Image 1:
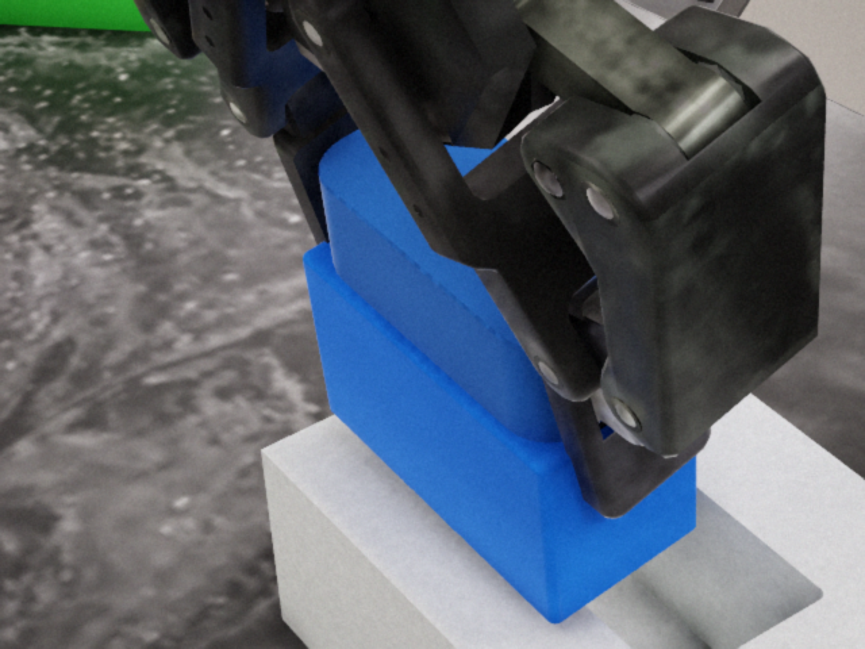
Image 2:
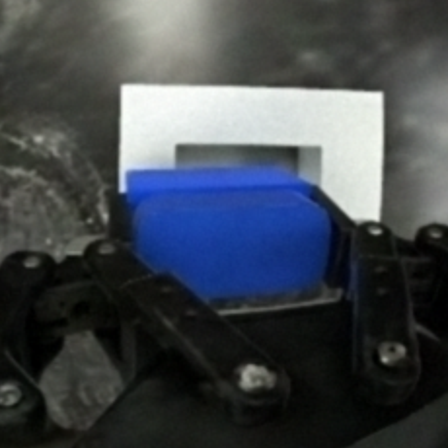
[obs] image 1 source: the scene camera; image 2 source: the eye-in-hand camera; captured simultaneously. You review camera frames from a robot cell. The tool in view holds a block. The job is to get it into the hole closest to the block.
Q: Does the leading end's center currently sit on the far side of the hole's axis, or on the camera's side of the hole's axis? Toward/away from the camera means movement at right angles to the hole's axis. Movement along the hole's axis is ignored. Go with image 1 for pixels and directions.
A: far side

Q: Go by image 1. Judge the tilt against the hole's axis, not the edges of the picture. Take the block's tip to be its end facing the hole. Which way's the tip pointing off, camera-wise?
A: Away from the camera.

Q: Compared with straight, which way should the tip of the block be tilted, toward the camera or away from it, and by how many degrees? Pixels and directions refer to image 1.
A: Toward the camera, 8°

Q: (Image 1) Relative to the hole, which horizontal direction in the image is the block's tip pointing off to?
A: Right

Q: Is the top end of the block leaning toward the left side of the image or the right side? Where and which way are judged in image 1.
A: Left side

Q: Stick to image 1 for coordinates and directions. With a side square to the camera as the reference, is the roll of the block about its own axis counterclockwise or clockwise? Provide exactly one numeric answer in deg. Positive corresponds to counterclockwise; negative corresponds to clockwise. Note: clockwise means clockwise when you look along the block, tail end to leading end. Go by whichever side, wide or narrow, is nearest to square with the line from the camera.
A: +35

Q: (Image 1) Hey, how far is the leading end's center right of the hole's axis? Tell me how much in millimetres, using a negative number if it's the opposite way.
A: -19.7

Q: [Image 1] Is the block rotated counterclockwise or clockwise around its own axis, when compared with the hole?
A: counterclockwise

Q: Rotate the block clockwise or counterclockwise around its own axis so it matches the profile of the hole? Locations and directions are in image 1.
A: clockwise
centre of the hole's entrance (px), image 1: (623, 527)
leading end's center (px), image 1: (506, 464)
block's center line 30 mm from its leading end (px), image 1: (495, 344)
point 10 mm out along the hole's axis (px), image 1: (624, 483)
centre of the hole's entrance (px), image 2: (250, 182)
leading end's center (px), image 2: (202, 205)
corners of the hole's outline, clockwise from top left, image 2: (175, 143), (322, 145), (319, 220), (173, 220)
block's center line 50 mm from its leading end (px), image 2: (231, 244)
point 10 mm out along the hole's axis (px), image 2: (254, 184)
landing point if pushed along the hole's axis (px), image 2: (201, 204)
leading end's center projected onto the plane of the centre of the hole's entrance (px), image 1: (507, 485)

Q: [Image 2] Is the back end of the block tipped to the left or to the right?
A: right

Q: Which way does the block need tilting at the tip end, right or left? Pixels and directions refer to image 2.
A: Right
